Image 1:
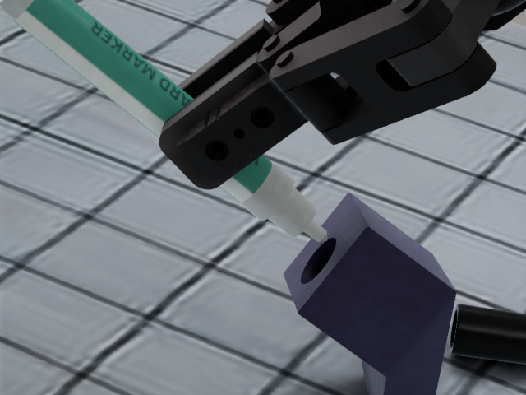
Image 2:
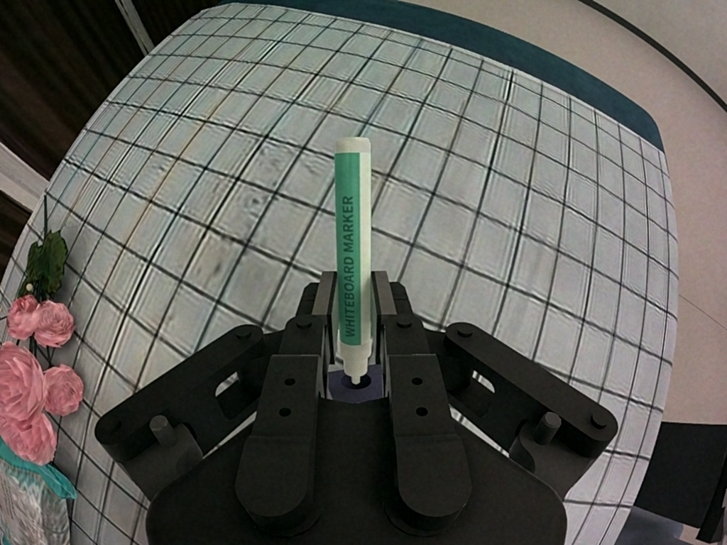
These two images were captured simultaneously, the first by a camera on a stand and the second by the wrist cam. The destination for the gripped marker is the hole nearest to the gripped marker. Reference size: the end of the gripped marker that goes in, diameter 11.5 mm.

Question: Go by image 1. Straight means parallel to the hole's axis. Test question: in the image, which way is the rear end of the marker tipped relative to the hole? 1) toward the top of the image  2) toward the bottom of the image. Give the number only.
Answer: 1
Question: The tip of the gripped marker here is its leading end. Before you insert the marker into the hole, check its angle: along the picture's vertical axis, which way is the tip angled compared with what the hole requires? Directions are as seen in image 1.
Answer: Down
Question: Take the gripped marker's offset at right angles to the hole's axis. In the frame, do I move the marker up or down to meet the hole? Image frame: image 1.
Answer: down
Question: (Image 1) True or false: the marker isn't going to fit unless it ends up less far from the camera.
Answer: False
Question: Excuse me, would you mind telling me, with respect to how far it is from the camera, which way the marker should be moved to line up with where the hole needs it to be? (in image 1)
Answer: Farther from the camera
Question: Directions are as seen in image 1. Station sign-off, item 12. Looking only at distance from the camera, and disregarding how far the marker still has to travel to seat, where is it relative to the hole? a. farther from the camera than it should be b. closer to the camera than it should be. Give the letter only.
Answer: b
